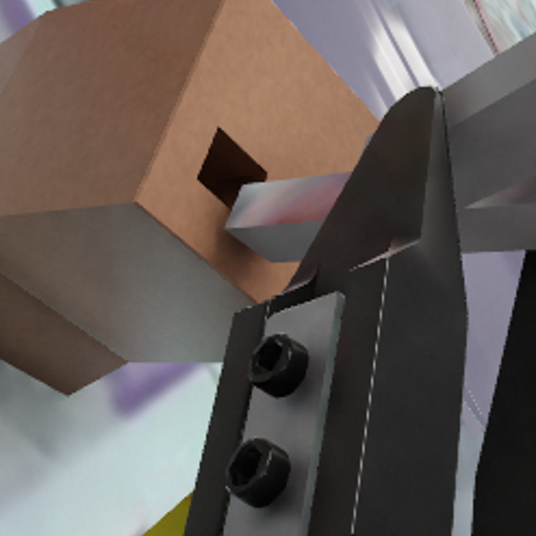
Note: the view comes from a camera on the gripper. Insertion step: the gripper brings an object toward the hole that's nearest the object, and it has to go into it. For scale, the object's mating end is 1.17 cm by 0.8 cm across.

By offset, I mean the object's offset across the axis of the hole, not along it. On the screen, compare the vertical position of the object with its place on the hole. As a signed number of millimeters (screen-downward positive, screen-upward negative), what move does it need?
-8 mm

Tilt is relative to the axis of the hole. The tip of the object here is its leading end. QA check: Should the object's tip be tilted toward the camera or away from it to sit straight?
The tip should be tilted 8° toward the camera.

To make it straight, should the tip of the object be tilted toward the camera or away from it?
The tip should be tilted 8° toward the camera.

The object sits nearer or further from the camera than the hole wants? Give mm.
Further, 1 mm.
